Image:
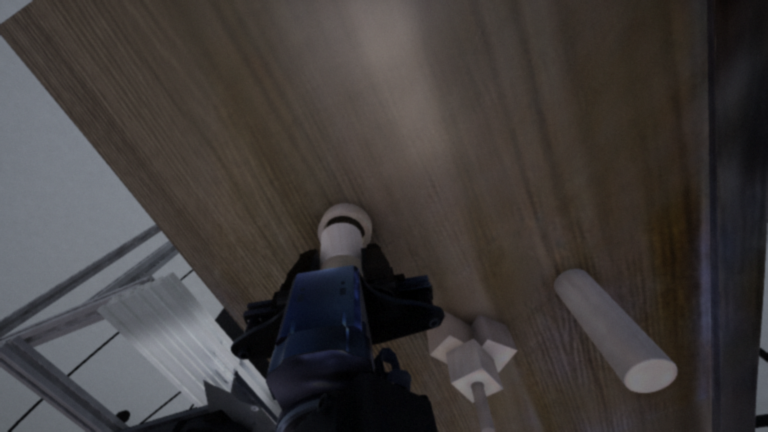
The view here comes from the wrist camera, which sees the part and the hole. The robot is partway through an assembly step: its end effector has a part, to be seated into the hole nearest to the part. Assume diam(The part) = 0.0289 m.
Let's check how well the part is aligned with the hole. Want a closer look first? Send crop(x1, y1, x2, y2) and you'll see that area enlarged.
crop(290, 200, 390, 300)
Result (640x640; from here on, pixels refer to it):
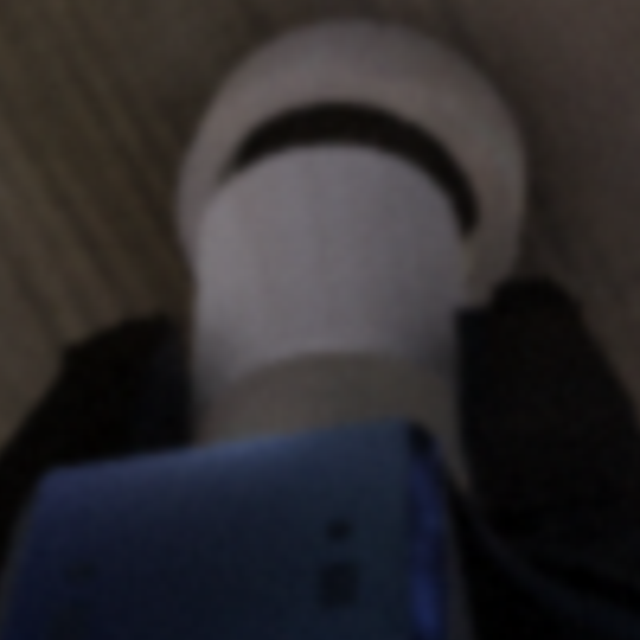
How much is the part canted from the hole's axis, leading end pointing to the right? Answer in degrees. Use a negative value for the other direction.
-13
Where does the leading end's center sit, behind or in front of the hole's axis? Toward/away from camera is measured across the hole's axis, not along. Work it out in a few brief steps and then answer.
Leading end at (330, 241), hole at (345, 225)
Gap along the axis ≈ 13.4 mm
Pushed straight in, it lands at (348, 187)
Its miss has a component of 37.1 px toward the viewer
Scale that way ≈ 7.38 px/mm
Offset = 37.1 / 7.38 = 5.0 mm
Answer: in front
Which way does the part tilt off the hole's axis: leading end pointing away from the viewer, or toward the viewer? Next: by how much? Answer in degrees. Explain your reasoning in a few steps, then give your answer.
Leading end at (330, 241)
20 mm back along its center line: (334, 372)
If it were straight, that would be at (299, 335)
The difference has a component of 30.6 px away from the viewer
At about 8.17 px/mm, that's 30.6 / 8.17 = 3.7 mm
Its back end leans asin(3.7 / 20) = 11° that way, so its leading end points toward the viewer
Answer: 11° toward
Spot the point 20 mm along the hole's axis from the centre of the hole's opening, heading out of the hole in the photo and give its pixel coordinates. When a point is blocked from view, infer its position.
(318, 311)
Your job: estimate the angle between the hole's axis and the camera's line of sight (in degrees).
30
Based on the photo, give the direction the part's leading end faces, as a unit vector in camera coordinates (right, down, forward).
[-0.13, -0.63, 0.77]
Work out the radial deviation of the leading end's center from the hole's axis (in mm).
5.2
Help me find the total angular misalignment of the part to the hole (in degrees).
17
